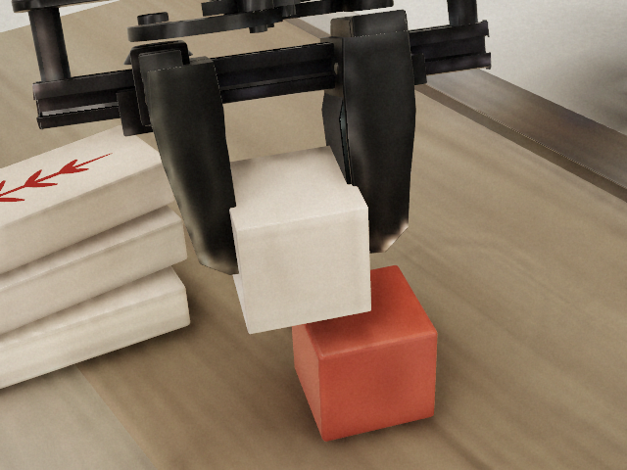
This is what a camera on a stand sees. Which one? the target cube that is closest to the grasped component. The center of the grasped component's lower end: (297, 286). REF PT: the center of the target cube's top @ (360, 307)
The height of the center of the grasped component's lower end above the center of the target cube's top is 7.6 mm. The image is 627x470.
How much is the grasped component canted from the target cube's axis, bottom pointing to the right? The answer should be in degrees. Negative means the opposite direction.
+1.0

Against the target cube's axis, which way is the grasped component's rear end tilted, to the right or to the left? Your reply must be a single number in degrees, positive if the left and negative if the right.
+1.0

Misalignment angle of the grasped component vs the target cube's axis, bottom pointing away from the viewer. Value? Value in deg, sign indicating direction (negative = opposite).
-0.4

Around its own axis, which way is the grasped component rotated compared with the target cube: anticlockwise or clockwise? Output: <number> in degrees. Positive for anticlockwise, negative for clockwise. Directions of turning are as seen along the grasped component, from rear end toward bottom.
-2.6

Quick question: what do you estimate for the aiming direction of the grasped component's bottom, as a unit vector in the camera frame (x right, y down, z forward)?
[0.06, 0.82, 0.57]

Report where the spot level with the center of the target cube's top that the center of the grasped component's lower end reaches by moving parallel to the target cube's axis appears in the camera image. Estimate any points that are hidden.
(299, 311)

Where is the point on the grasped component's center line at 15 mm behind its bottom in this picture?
(293, 234)

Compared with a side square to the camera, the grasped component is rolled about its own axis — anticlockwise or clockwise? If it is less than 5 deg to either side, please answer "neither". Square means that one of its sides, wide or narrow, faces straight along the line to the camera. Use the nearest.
Anticlockwise

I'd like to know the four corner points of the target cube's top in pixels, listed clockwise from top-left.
(287, 284), (398, 262), (439, 332), (318, 358)

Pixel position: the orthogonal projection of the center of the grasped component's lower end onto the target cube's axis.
(360, 282)

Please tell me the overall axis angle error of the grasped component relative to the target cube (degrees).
1.1
